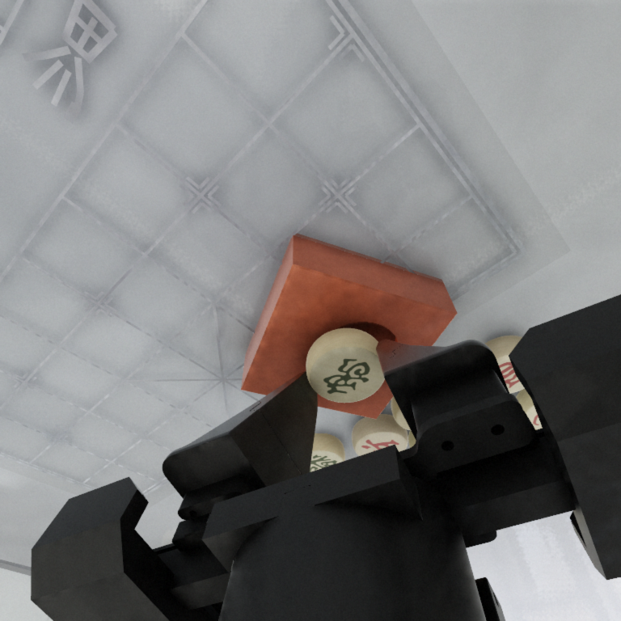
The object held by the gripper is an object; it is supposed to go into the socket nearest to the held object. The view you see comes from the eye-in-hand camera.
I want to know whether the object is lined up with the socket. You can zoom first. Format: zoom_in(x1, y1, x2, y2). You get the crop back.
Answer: zoom_in(260, 270, 450, 460)
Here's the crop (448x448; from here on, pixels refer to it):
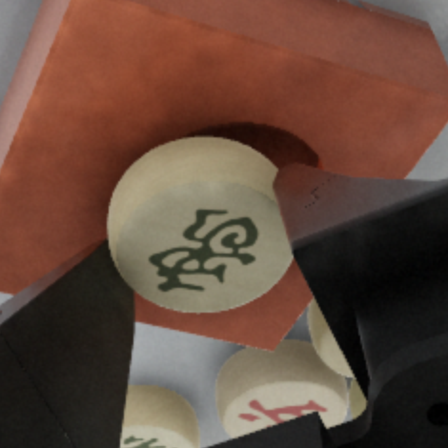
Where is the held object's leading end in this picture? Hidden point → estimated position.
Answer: (199, 204)
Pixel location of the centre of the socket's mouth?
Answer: (232, 192)
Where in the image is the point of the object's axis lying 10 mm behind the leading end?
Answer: (203, 238)
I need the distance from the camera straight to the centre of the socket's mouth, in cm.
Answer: 20.2 cm
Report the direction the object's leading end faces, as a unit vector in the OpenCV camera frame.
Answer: [-0.02, -0.56, 0.83]
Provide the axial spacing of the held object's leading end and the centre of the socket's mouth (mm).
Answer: 2.0 mm
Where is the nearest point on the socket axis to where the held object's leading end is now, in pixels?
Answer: (233, 199)
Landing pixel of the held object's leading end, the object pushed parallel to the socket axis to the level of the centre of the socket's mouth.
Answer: (198, 197)
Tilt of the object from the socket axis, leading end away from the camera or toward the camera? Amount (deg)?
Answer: away, 5 degrees
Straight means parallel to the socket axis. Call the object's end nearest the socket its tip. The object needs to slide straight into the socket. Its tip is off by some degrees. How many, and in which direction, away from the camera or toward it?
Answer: 5 degrees, away from the camera.
